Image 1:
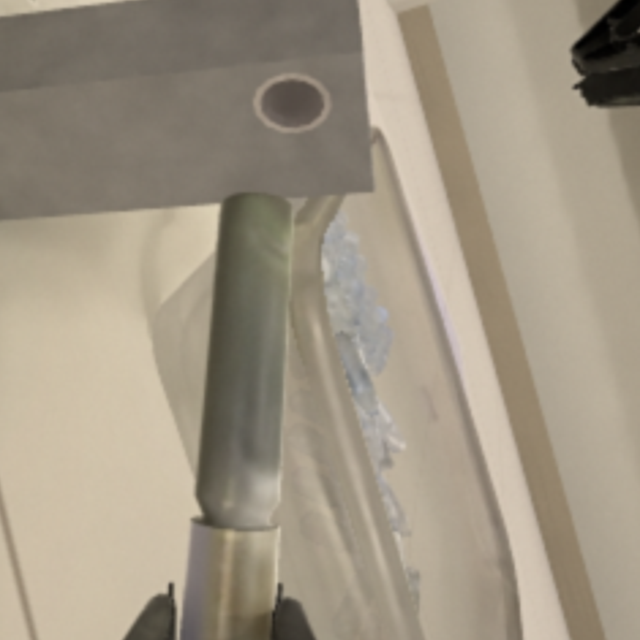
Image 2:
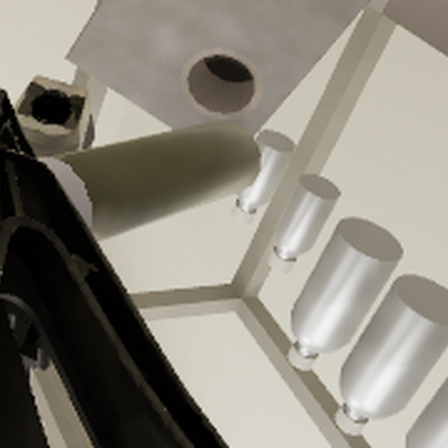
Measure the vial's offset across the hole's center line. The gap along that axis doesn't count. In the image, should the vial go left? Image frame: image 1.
No
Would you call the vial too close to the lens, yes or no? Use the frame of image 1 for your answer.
Yes
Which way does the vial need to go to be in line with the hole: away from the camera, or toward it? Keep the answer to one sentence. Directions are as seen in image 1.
It needs to go away from the camera.
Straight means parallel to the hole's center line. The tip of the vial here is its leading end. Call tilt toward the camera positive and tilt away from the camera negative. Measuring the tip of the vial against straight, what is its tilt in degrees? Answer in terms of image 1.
+25.2°
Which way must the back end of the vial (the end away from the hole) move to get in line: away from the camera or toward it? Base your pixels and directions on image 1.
Toward it
